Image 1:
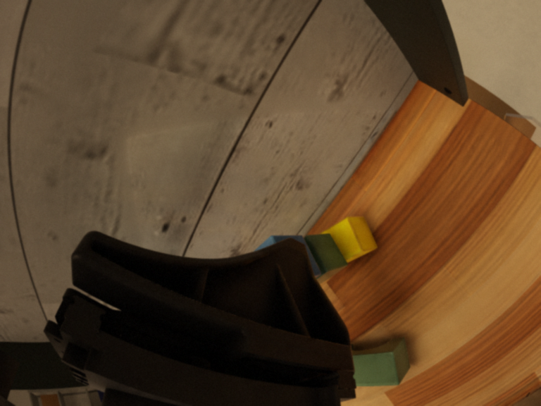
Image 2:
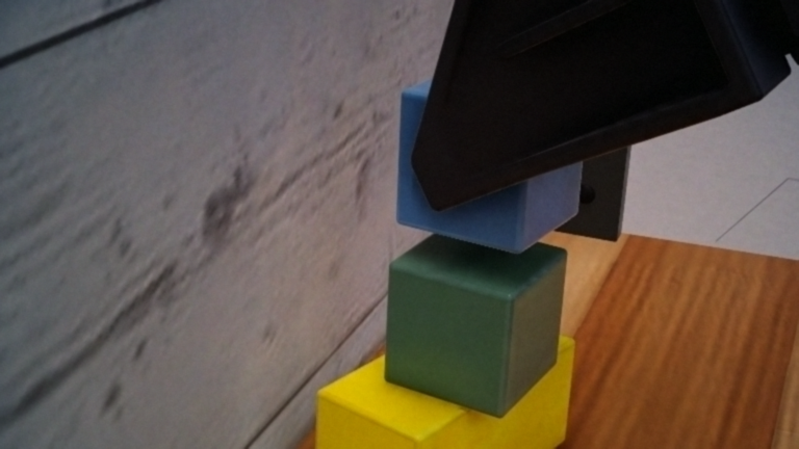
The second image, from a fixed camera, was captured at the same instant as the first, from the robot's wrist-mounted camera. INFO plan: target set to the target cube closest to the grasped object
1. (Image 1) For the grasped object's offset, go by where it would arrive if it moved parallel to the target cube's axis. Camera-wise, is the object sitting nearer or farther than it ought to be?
nearer
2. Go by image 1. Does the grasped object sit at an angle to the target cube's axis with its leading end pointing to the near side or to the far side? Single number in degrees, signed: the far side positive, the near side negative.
1
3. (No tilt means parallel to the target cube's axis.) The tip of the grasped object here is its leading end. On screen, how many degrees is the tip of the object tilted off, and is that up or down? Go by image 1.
2°, down
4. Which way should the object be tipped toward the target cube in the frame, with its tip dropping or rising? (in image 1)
rising
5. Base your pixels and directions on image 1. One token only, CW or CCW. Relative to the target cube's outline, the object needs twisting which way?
CCW
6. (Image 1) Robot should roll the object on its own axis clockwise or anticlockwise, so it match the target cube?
anticlockwise
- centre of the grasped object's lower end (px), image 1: [297, 264]
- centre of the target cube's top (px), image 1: [302, 263]
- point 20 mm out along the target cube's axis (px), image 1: [283, 267]
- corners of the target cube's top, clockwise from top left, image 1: [281, 256], [306, 234], [327, 271], [299, 291]
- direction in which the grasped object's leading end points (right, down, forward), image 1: [0.71, 0.09, 0.70]
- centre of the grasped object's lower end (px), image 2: [488, 220]
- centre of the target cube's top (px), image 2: [480, 254]
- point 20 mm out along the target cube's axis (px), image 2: [486, 166]
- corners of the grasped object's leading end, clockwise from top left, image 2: [393, 225], [460, 188], [579, 215], [519, 256]
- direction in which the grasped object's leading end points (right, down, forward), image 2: [-0.04, 0.93, 0.36]
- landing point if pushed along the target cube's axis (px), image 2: [485, 252]
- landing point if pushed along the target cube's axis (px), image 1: [304, 263]
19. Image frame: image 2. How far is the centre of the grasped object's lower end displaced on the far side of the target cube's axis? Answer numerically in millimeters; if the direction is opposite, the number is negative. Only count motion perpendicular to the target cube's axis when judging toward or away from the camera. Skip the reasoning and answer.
1.1
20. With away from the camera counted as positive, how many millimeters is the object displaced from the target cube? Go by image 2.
1.1 mm
